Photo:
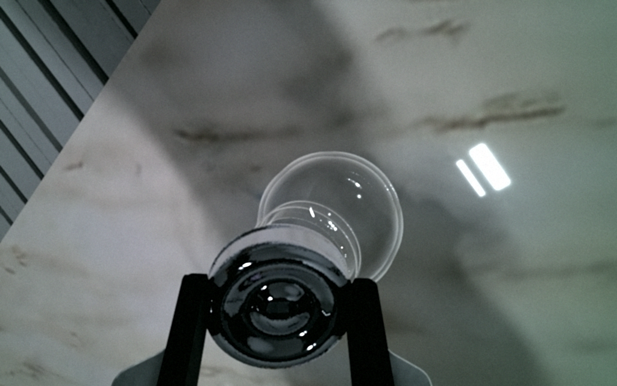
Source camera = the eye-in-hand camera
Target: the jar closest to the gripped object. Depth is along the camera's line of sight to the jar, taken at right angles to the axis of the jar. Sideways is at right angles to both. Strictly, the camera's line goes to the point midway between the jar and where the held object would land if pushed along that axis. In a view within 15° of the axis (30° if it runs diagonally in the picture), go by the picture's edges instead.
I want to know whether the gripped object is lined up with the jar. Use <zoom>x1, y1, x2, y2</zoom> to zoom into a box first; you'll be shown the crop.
<zoom>180, 110, 410, 340</zoom>
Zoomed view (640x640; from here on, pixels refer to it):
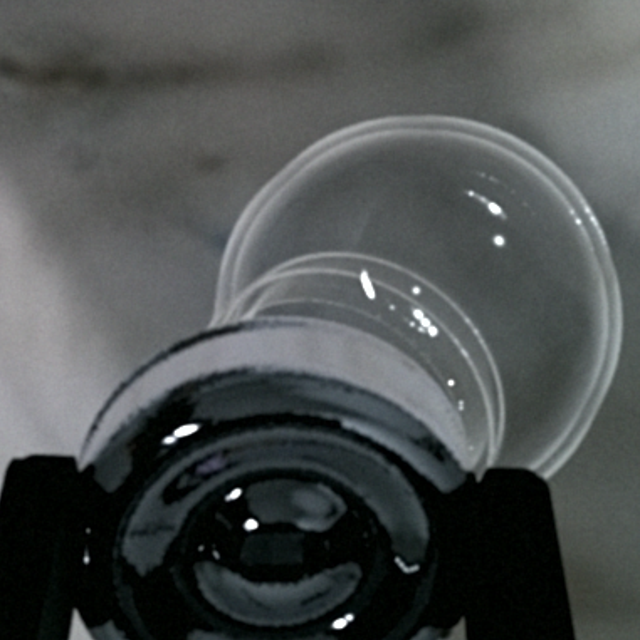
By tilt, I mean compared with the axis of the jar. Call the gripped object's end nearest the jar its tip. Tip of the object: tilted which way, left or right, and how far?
21.8° to the left
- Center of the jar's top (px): (323, 436)
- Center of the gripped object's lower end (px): (277, 494)
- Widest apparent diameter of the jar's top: 320 px
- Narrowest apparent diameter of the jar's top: 260 px
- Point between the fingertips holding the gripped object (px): (281, 472)
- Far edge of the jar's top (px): (250, 532)
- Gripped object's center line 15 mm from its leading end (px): (279, 568)
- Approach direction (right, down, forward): [0.34, -0.30, 0.89]
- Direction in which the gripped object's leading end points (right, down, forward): [-0.10, -0.33, 0.94]
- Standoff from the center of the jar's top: 16 mm
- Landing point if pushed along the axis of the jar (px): (322, 436)
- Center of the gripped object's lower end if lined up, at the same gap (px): (279, 494)
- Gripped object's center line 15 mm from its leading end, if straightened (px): (225, 562)
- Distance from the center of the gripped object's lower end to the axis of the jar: 0 mm
